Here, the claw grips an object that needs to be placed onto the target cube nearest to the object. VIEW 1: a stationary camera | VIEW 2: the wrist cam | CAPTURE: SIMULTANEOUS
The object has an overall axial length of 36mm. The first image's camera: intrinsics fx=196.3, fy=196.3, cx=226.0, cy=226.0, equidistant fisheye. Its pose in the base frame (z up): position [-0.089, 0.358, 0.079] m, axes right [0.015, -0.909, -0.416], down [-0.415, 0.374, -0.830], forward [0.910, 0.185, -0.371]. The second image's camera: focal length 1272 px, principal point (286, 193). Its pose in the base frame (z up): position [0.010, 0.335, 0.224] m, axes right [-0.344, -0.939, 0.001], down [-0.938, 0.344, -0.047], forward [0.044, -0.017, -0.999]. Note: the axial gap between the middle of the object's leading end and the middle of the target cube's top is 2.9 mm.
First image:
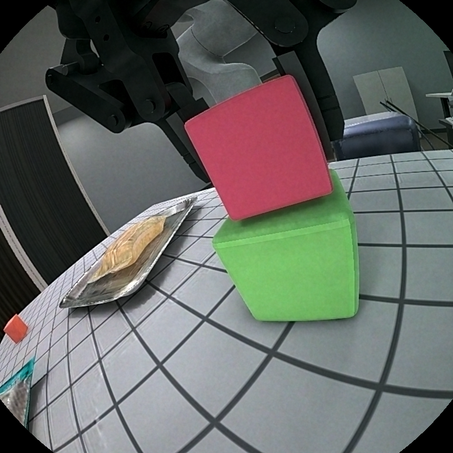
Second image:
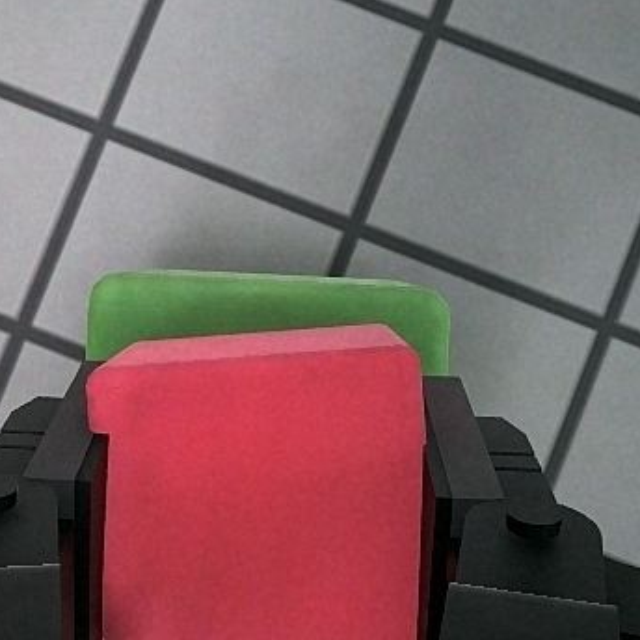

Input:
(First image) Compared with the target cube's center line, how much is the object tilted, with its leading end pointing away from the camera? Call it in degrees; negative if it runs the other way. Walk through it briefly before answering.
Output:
If it were straight, the object would be seen about 72° from end-on
It's seen about 71° from end-on
Its back end leans 72 - 71 = 1° nearer to the camera, so its leading end points further from the camera
Final answer: 1

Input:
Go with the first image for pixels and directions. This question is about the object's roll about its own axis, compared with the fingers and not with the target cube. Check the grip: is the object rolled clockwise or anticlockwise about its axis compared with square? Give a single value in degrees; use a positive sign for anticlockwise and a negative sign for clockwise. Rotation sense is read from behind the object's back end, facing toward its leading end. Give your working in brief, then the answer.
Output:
Across its leading end, its midline runs from (241, 202) to (324, 176)
Square in the fingers, that would run from (242, 200) to (325, 178)
So it's rolled about 7° anticlockwise
Final answer: 7

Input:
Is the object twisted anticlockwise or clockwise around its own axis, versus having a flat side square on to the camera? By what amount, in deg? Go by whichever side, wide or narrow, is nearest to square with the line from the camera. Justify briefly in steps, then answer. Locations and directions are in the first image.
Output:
Across its leading end, its midline runs from (241, 202) to (324, 176)
Square to the camera, that would run from (240, 204) to (323, 174)
So it's rolled about 7° clockwise
Final answer: 7 deg clockwise

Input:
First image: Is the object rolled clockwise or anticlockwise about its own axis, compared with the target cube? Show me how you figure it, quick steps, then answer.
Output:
Across its leading end, its midline runs from (241, 202) to (324, 176)
Matched to the target cube, that would run from (242, 200) to (325, 178)
So it's rolled about 7° anticlockwise
Final answer: anticlockwise

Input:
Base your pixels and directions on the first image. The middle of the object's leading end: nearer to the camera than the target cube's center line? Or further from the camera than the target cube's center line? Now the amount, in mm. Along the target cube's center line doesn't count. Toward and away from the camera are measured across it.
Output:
0.6 mm nearer

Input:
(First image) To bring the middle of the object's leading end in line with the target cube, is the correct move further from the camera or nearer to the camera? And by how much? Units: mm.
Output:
0.6 mm further

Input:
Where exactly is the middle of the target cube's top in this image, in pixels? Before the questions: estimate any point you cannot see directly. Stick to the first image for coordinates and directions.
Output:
(281, 196)

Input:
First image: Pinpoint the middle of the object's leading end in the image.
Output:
(281, 189)

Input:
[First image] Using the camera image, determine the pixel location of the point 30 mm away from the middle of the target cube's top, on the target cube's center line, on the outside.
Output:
(252, 124)

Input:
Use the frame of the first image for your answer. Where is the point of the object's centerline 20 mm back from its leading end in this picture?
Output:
(262, 141)

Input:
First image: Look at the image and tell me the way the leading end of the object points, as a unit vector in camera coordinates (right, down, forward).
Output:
[0.42, 0.82, 0.38]

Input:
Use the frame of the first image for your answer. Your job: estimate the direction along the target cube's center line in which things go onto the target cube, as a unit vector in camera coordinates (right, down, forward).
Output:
[0.42, 0.83, 0.37]

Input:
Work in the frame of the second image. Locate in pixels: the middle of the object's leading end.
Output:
(269, 468)

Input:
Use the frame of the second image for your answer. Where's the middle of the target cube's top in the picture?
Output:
(261, 462)

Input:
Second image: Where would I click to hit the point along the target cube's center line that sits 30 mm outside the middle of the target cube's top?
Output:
(256, 506)

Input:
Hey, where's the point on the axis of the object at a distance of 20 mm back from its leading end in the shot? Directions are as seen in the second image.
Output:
(266, 499)

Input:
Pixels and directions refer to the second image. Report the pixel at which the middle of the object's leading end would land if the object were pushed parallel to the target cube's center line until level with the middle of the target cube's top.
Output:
(269, 464)

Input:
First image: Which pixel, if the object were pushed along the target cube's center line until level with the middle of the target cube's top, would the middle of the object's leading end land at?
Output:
(284, 195)
